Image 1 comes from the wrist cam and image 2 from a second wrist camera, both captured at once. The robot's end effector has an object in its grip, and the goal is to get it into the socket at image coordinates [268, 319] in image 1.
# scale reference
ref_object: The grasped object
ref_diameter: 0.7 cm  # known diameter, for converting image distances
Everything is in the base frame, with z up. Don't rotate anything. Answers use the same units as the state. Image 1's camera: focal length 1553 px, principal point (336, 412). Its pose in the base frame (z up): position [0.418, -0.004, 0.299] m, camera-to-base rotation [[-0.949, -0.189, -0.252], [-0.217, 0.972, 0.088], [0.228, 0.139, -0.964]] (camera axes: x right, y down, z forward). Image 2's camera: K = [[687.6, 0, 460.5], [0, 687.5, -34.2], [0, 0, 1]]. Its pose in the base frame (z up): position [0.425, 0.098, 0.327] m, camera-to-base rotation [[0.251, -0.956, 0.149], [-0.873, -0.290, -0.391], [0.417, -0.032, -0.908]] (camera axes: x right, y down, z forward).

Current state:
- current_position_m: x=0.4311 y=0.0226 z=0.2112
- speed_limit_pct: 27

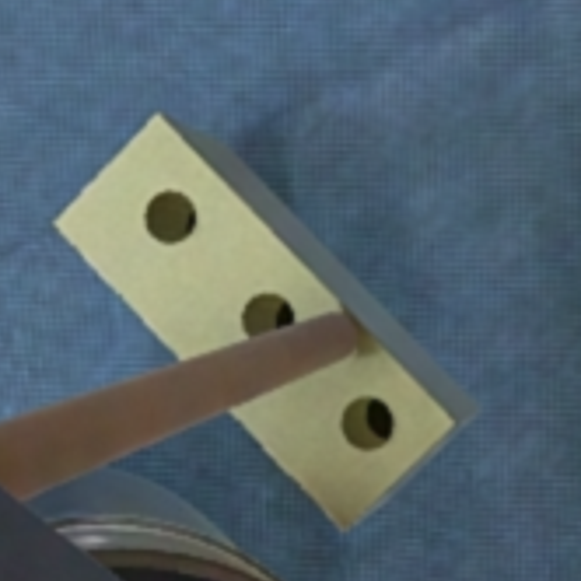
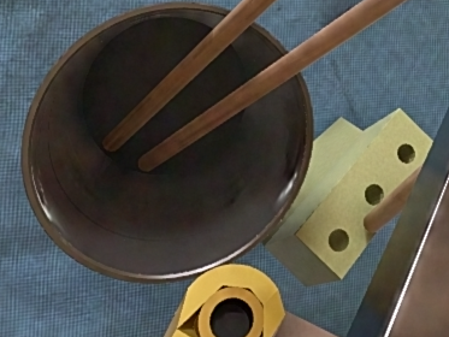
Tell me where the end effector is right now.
x=0.4311 y=0.0226 z=0.2112
